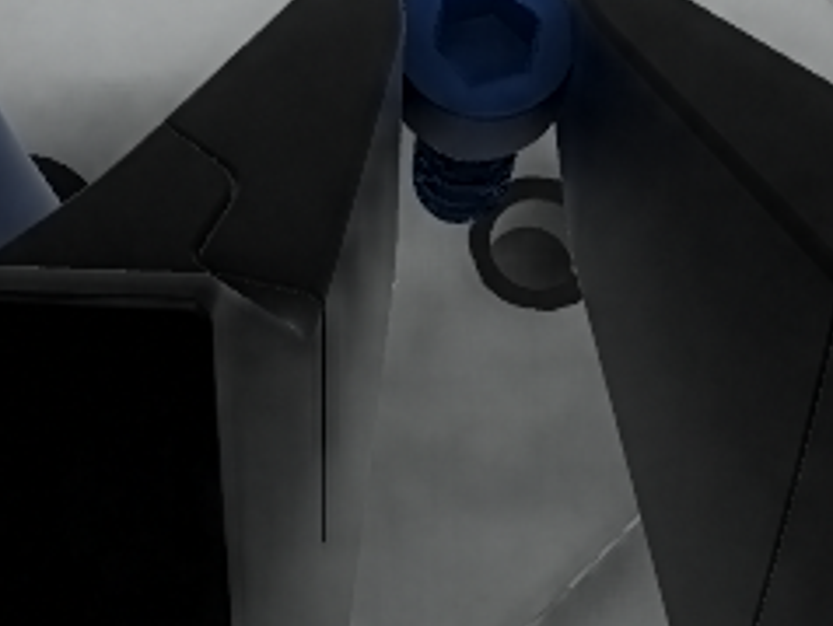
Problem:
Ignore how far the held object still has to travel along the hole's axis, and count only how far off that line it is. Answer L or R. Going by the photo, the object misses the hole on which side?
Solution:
L
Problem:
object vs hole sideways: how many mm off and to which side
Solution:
8.1 mm, left
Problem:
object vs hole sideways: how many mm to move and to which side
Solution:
8.1 mm, right
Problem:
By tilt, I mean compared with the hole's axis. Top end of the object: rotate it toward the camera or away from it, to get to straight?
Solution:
Toward
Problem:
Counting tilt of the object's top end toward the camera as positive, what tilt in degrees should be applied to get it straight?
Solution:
2.8°
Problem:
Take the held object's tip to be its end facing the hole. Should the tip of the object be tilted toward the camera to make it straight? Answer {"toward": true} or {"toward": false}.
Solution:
{"toward": false}
